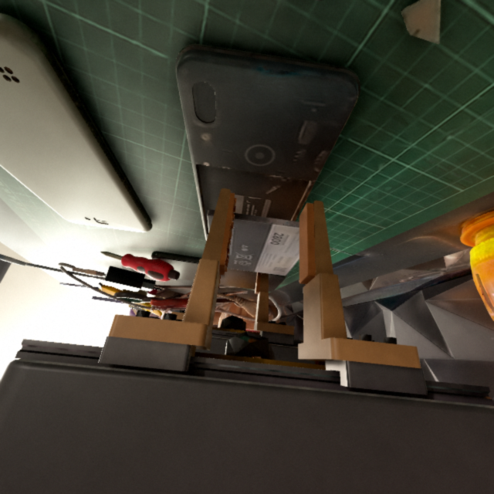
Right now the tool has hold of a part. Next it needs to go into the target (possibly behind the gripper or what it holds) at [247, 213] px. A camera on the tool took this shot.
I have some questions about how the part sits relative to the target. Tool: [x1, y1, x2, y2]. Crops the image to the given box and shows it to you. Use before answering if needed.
[150, 80, 380, 310]
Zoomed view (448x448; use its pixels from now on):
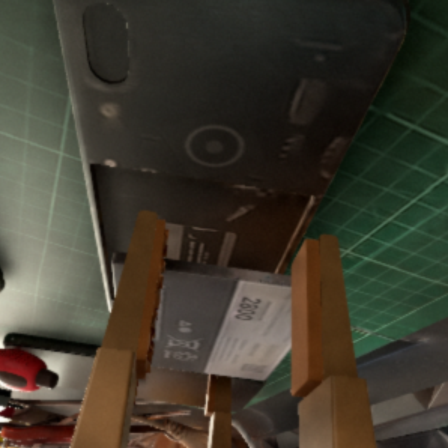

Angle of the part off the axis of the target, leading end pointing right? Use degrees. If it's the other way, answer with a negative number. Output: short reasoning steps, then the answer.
Leading end at (206, 325)
10 mm back along its center line: (203, 353)
If it were straight, that would be at (203, 353)
The difference has a component of 0.3 px right
At about 3.07 px/mm, that's 0.3 / 3.07 = 0.1 mm
Its tail end leans asin(0.1 / 10) = 1° that way, so its leading end points left
Answer: -1

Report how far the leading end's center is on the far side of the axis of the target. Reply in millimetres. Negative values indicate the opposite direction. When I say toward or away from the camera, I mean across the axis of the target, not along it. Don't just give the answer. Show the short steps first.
Leading end at (206, 325), target at (191, 259)
Gap along the axis ≈ 22.8 mm
Pushed straight in, it lands at (213, 267)
Its miss has a component of 5.9 px away from the camera
Scale that way ≈ 1.52 px/mm
Offset = 5.9 / 1.52 = 3.9 mm
Answer: +3.9

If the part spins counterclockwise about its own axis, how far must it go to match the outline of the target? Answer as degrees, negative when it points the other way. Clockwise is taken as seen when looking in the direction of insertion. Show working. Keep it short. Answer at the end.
Across its leading end, its midline runs from (118, 313) to (293, 337)
Matched to the target, that would run from (118, 314) to (293, 336)
So it's rolled about 1° clockwise
Answer: +1

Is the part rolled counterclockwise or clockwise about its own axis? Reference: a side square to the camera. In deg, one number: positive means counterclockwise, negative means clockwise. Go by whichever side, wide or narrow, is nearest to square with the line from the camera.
-5

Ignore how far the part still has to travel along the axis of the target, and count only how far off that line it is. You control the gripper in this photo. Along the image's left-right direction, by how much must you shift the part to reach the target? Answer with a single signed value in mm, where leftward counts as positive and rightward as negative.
+7.9 mm

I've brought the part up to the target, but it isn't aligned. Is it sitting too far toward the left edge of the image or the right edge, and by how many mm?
The right edge, 7.9 mm

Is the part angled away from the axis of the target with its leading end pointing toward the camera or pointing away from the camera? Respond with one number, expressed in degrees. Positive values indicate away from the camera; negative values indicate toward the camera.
0

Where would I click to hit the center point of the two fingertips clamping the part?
(234, 243)

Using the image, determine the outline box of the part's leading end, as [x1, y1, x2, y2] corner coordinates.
[113, 249, 336, 373]

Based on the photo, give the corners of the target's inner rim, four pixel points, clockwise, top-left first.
(88, 162), (317, 195), (255, 319), (110, 299)

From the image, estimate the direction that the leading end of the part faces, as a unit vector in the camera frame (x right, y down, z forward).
[0.10, -0.90, 0.42]
